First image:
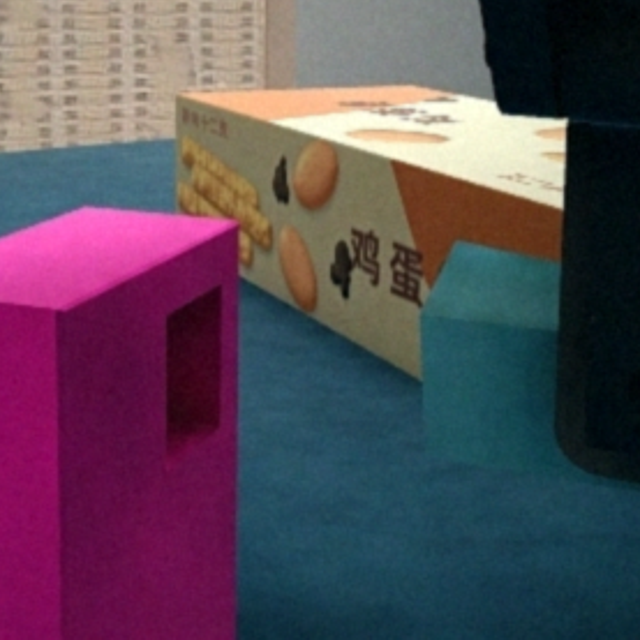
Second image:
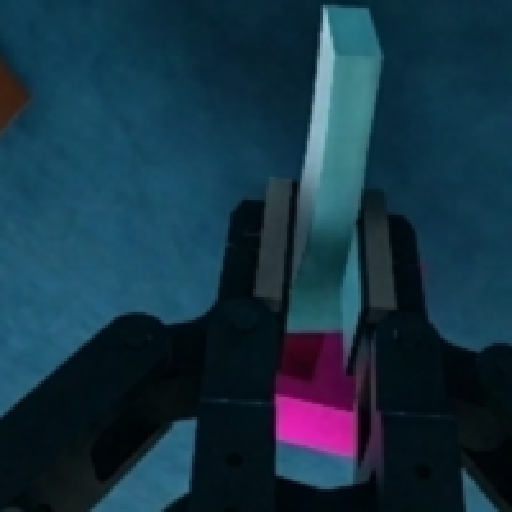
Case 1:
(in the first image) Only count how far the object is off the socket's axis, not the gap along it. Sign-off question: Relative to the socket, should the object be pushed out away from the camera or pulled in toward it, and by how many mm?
Out away from the camera, 6.5 mm

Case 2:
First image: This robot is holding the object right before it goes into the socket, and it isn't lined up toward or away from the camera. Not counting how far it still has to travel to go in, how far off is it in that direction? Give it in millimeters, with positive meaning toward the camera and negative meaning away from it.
+6.5 mm

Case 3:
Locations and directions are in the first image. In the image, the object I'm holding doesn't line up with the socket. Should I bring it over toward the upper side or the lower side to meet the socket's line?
lower
